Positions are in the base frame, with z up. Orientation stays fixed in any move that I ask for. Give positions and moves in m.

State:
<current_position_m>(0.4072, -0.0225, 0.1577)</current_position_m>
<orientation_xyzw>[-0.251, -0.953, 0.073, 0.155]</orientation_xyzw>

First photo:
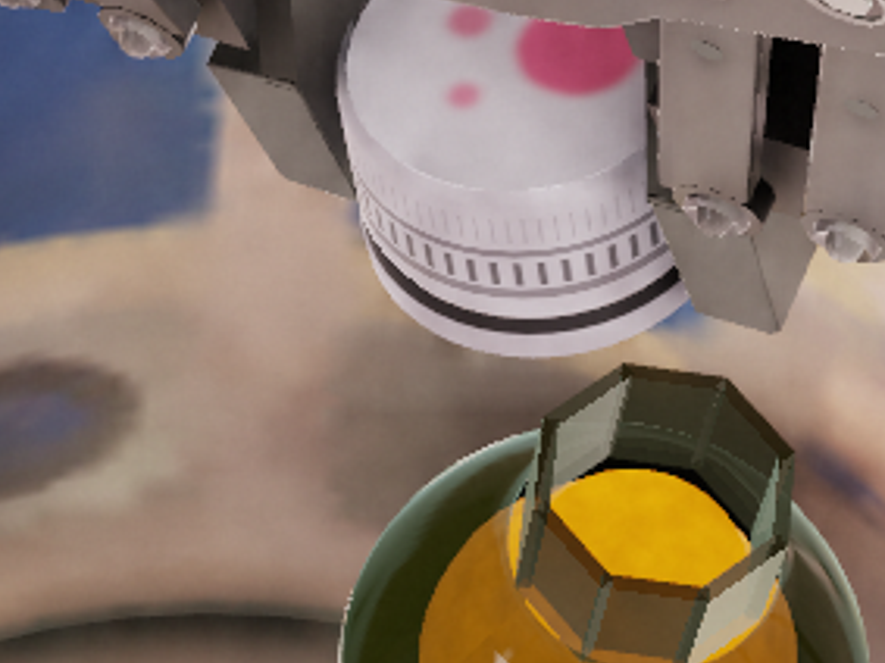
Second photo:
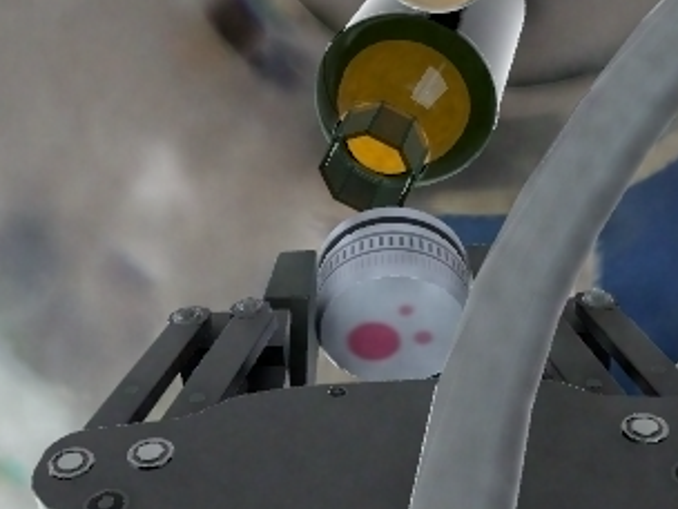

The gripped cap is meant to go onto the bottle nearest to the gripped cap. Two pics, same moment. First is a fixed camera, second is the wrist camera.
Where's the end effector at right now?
(0.4072, -0.0225, 0.1577)

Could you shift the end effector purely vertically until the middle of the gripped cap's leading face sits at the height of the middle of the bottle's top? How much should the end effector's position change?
(0.0000, 0.0000, -0.0346)

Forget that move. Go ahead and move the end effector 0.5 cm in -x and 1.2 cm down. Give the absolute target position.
(0.4022, -0.0225, 0.1457)
